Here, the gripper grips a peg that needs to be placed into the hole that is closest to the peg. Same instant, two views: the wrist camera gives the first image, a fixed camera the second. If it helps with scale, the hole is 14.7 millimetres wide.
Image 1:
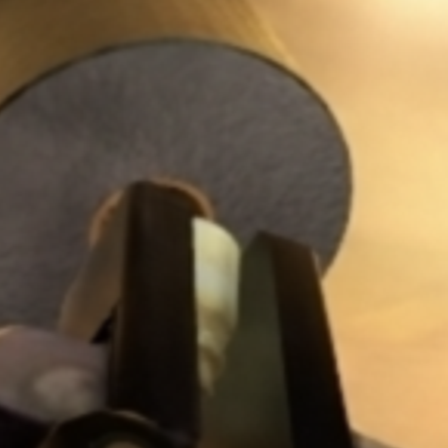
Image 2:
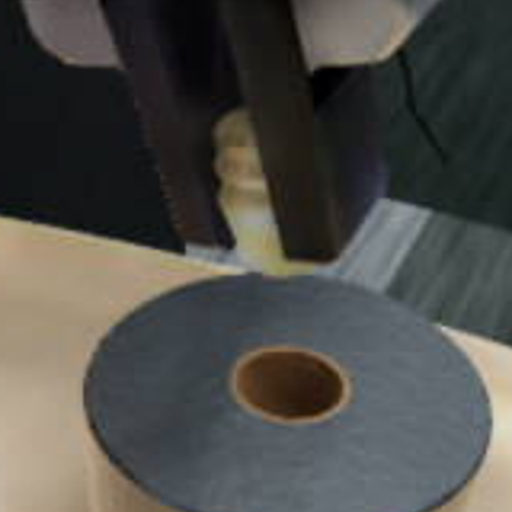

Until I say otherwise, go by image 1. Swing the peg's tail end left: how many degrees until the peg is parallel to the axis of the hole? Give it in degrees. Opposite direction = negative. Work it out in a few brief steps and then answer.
Leading end at (183, 252)
10 mm back along its center line: (176, 318)
If it were straight, that would be at (207, 305)
The difference has a component of 33.6 px left
At about 9.16 px/mm, that's 33.6 / 9.16 = 3.7 mm
Its tail end leans asin(3.7 / 10) = 22° that way, so its leading end points right
=> -22

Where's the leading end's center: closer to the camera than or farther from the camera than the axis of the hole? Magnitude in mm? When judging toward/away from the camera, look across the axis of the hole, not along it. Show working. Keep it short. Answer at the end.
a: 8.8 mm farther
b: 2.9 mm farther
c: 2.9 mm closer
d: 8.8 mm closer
Image 1: leading end at (183, 252), hole at (152, 231)
Image 2: leading end at (291, 243), hole at (290, 383)
Let g be the gap along the axis, d the offset away from image 1's camera, and s the offset to the right in image 1
s ≈ 2.4 mm
In image 1 it looks 3.5 mm out along the axis: 0.62 g + 0.78 d - 0.01 s = 3.5
In image 2 it looks 18.8 mm out along the axis: 0.78 g - 0.58 d + 0.26 s = 18.8
Solving: g = 16.8 mm, d = -8.8 mm
=> d

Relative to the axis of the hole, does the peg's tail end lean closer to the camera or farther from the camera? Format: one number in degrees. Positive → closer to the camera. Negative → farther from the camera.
-4
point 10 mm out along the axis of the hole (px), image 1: (172, 277)
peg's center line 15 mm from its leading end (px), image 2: (260, 160)
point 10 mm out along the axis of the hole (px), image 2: (295, 324)
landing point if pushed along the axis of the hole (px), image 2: (283, 342)
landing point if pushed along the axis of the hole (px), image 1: (148, 174)

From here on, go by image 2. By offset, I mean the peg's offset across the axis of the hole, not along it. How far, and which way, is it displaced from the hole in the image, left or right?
1.4 mm left

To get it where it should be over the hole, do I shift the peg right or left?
right
